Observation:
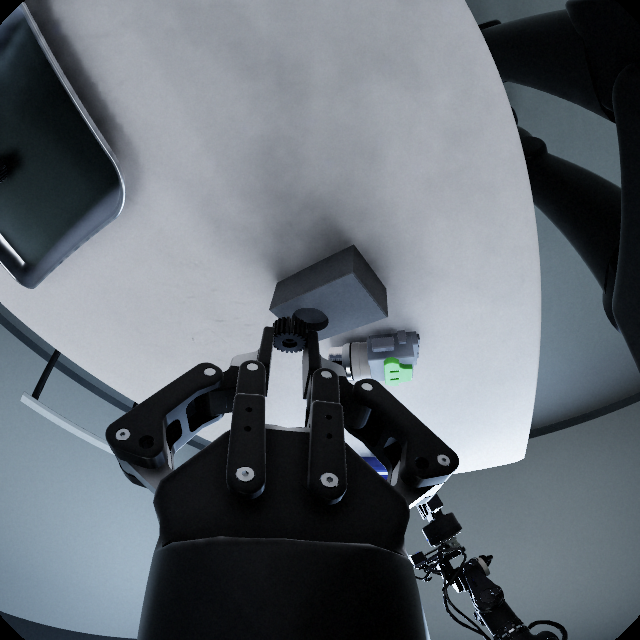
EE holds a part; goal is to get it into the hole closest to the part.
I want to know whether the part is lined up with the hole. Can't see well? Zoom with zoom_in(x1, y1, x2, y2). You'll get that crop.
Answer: zoom_in(220, 240, 360, 380)
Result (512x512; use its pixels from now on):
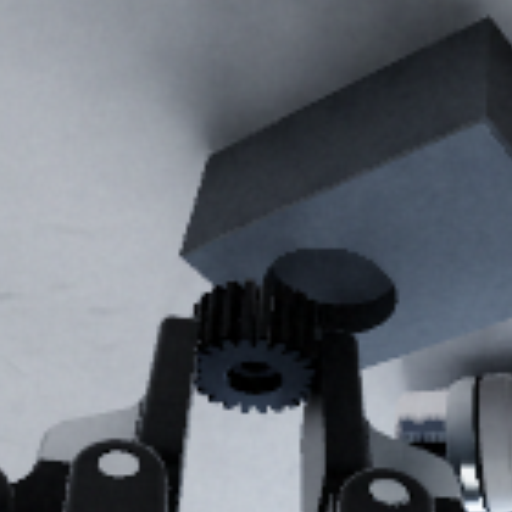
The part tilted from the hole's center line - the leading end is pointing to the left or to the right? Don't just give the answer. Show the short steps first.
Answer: Leading end at (258, 318)
10 mm back along its center line: (254, 369)
If it were straight, that would be at (247, 368)
The difference has a component of 6.3 px to the right
At about 6.34 px/mm, that's 6.3 / 6.34 = 1.0 mm
Its back end leans asin(1.0 / 10) = 6° that way, so its leading end points to the left
Answer: Left
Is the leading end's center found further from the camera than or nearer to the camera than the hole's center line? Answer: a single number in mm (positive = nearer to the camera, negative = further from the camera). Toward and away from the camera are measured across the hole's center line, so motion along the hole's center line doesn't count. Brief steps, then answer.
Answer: Leading end at (258, 318), hole at (329, 293)
Gap along the axis ≈ 10.4 mm
Pushed straight in, it lands at (268, 270)
Its miss has a component of 11.1 px nearer to the camera
Scale that way ≈ 3.74 px/mm
Offset = 11.1 / 3.74 = 3.0 mm
Answer: 3.0
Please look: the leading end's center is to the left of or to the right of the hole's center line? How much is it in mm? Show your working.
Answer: Leading end at (258, 318), hole at (329, 293)
Gap along the axis ≈ 10.4 mm
Pushed straight in, it lands at (268, 270)
Its miss has a component of 64.4 px to the left
Scale that way ≈ 5.88 px/mm
Offset = 64.4 / 5.88 = 11.0 mm
Answer: 11.0 mm left
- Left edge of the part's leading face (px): (191, 311)
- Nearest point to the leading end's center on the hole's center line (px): (321, 341)
